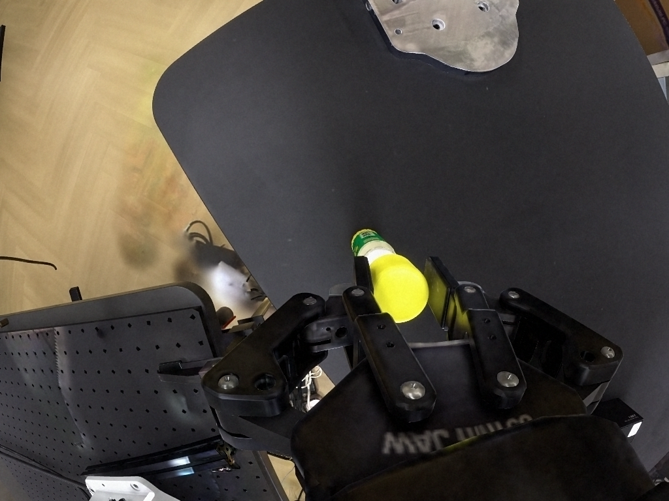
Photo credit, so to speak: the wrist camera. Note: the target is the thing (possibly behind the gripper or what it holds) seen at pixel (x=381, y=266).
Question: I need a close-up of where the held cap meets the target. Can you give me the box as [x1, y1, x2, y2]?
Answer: [360, 220, 460, 320]
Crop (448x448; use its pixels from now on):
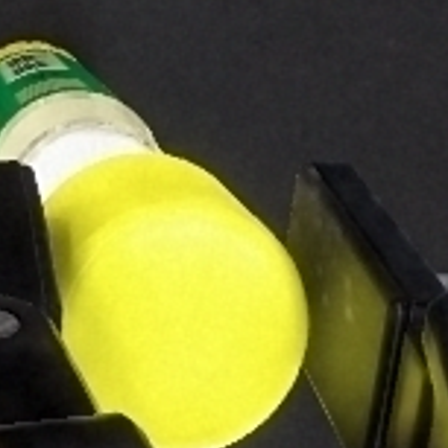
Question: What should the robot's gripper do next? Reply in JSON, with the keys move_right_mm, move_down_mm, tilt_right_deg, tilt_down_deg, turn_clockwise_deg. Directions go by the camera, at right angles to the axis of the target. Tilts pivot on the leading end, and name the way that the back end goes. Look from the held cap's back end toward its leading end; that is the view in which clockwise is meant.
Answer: {"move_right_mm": -1.4, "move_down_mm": -1.2, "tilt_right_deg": 0, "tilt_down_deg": -1, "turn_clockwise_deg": 0}
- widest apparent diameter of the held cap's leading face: 237 px
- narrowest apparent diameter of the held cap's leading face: 222 px
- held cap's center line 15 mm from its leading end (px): [158, 301]
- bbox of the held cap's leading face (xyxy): [20, 152, 253, 378]
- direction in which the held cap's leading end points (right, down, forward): [0.01, -0.17, 0.98]
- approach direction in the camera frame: [0.01, -0.16, 0.99]
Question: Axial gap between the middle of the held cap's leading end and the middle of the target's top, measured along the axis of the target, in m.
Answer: Hard to tell from nearly end-on: roughly 0.020 to 0.043 m. A look from the side would help.
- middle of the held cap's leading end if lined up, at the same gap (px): [127, 259]
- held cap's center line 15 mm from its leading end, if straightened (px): [158, 299]
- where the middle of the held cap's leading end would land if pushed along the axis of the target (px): [105, 217]
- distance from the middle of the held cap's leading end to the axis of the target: 0.002 m
